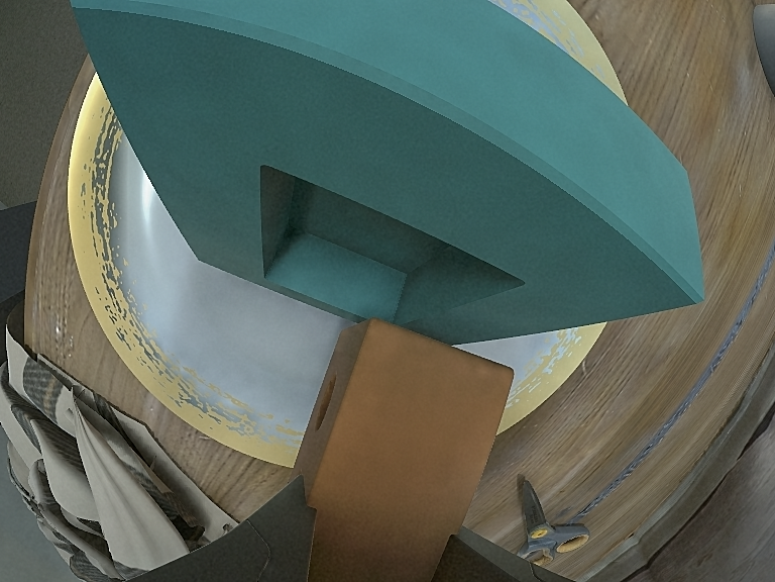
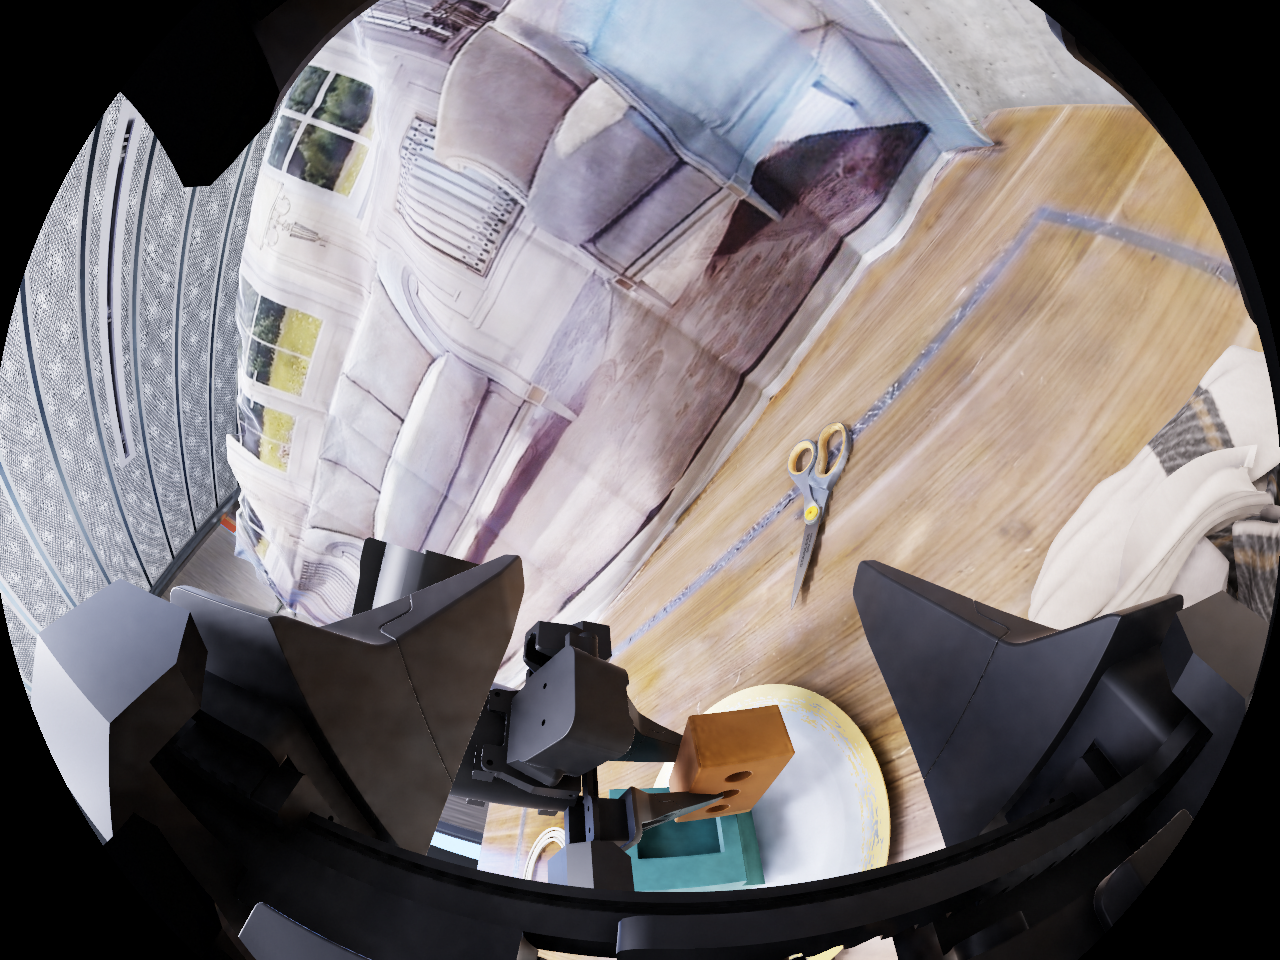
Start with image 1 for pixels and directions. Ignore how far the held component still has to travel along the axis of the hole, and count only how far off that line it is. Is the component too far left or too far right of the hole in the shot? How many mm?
Right, 17.2 mm
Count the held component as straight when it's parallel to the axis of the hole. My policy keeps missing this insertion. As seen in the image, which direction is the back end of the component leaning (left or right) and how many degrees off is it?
Left, 1.8 degrees
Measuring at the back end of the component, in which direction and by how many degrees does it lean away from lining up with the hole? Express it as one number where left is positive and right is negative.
+1.8°
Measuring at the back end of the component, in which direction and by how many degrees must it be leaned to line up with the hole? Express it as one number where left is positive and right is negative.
-1.8°
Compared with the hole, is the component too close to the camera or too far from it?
Too far
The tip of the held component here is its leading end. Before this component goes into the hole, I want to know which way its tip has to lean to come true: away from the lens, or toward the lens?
Away from the lens
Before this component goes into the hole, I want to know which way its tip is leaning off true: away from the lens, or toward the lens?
Toward the lens
